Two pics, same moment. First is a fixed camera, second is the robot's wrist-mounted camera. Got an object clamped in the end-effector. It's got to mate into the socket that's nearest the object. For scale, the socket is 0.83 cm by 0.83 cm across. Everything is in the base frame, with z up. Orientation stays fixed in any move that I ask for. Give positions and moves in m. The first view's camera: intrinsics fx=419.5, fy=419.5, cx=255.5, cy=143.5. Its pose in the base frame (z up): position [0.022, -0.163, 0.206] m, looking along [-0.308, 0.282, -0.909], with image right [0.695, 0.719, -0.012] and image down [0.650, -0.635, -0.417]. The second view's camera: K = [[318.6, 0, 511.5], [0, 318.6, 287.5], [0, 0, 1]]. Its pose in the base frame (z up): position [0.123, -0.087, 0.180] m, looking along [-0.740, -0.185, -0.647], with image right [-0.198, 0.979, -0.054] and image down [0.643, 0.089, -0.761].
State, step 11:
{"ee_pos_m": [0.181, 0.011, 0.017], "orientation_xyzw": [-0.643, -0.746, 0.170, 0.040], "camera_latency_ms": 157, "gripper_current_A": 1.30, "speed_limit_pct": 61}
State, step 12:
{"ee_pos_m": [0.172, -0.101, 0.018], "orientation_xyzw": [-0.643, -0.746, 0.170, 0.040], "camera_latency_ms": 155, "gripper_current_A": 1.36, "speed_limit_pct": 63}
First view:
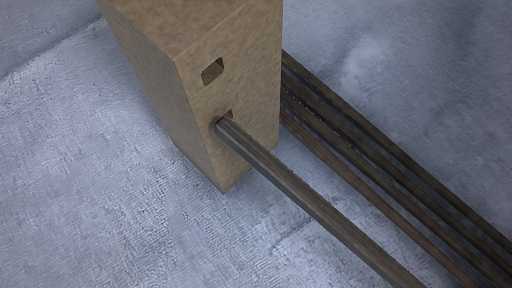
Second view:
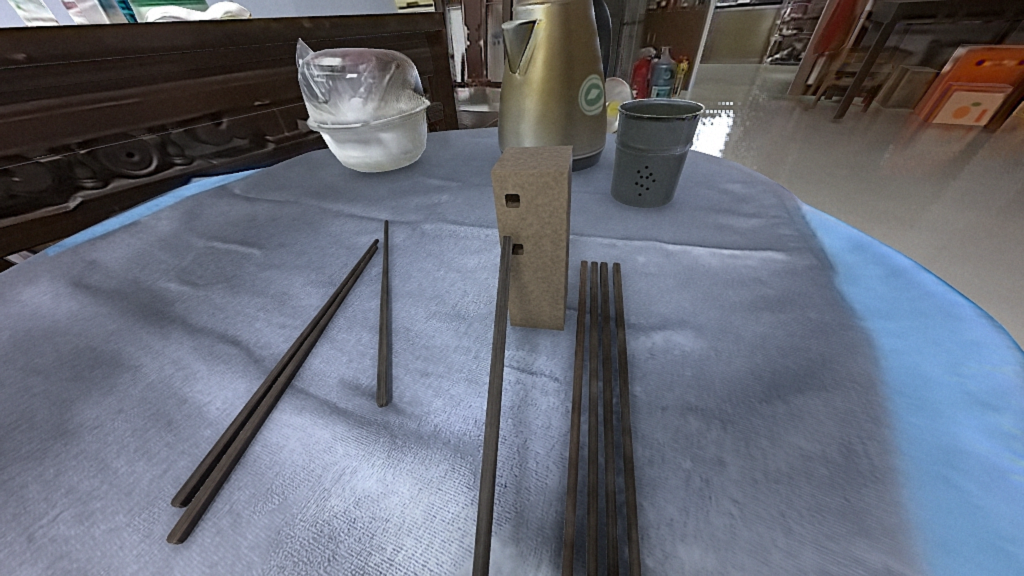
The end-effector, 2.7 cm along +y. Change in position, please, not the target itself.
[0.000, 0.027, 0.000]

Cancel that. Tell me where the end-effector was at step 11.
[0.181, 0.011, 0.017]
